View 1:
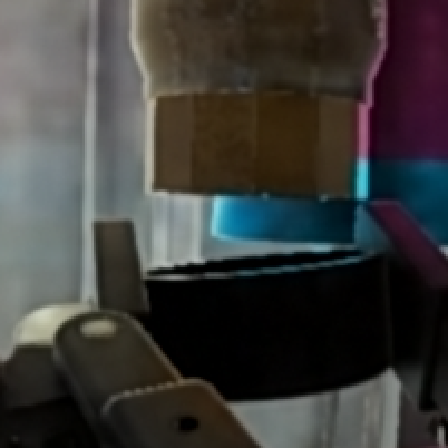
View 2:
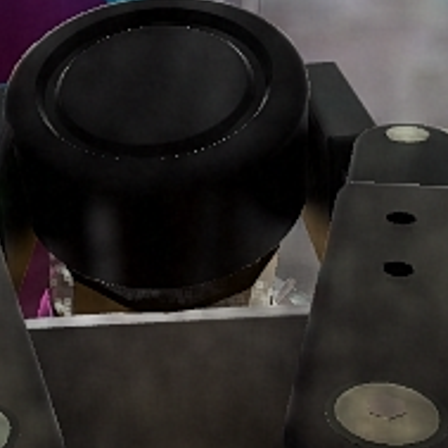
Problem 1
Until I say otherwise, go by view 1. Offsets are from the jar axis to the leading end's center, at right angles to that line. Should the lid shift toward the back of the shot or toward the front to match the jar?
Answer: Toward the back

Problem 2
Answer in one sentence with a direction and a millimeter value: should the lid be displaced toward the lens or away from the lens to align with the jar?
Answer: It should be displaced 2 mm away from the lens.

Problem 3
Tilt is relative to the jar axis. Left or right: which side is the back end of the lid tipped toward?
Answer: Right

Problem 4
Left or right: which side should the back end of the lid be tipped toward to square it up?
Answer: Left

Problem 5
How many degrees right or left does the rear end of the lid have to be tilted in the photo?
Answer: 7° left.
